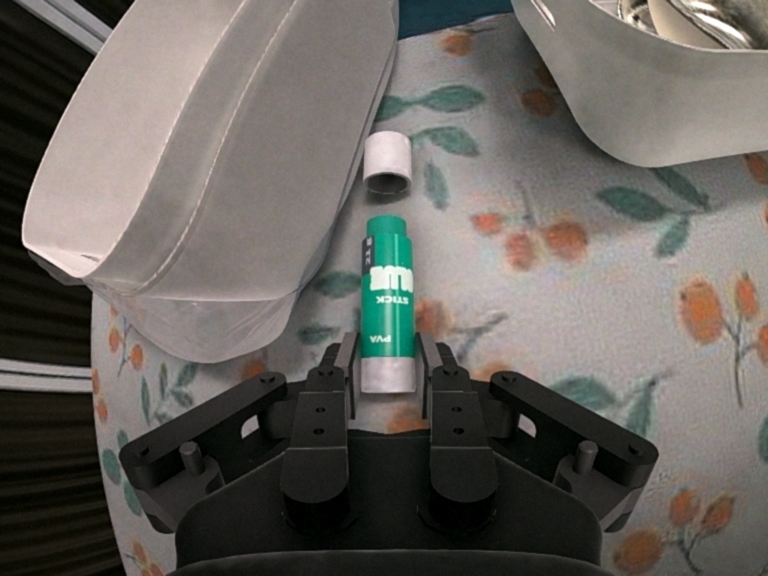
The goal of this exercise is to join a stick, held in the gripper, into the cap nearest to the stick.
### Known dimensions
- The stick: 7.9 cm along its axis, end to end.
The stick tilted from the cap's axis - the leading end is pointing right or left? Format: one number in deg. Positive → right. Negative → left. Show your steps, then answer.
Leading end at (386, 223)
50 mm back along its center line: (387, 326)
If it were straight, that would be at (385, 327)
The difference has a component of 2.5 px right
At about 2.22 px/mm, that's 2.5 / 2.22 = 1.1 mm
Its rear end leans asin(1.1 / 50) = 1° that way, so its leading end points left
Answer: -1
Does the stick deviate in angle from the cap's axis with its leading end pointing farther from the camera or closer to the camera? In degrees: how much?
farther, 4°
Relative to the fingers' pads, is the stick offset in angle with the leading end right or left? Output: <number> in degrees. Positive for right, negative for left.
0
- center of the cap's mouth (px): (387, 183)
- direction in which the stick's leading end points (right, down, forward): [-0.01, -0.96, 0.27]
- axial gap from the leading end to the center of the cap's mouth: 20.8 mm
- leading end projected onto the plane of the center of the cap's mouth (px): (387, 185)
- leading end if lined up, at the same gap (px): (386, 222)
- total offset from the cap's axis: 2.2 mm
